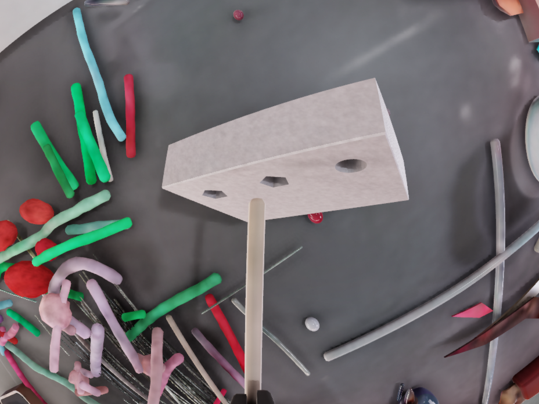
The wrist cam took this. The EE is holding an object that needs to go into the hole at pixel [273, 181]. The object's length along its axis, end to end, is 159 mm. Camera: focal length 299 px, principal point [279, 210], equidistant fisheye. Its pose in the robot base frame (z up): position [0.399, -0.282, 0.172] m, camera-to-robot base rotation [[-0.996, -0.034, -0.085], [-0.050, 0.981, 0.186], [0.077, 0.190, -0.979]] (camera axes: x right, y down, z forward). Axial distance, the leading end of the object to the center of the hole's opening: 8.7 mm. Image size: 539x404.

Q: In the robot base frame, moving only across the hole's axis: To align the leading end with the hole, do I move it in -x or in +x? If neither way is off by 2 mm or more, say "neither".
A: -x
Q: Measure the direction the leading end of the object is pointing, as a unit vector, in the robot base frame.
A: [0.00, -0.95, -0.31]
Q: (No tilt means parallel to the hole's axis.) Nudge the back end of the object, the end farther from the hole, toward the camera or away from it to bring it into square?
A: Toward the camera
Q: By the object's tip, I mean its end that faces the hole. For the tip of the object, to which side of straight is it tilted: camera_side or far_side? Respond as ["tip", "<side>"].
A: ["tip", "camera_side"]
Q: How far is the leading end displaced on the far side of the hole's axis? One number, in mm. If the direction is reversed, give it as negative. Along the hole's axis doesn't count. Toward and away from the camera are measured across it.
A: -9
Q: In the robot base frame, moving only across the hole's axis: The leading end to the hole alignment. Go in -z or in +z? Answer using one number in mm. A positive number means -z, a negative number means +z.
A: 8
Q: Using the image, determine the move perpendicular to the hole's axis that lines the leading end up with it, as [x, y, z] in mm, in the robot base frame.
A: [-5.0, 4.2, -8.1]
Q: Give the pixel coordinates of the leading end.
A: [257, 197]
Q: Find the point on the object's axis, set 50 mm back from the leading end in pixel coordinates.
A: [252, 378]
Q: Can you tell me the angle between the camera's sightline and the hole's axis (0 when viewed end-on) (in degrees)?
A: 68 degrees
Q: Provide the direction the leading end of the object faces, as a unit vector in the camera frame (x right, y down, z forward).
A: [0.03, -0.99, 0.13]
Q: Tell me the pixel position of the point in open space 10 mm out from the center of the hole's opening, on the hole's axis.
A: [273, 212]
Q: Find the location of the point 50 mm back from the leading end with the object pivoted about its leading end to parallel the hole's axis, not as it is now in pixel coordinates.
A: [253, 388]
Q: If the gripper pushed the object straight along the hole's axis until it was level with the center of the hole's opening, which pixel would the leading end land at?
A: [258, 168]
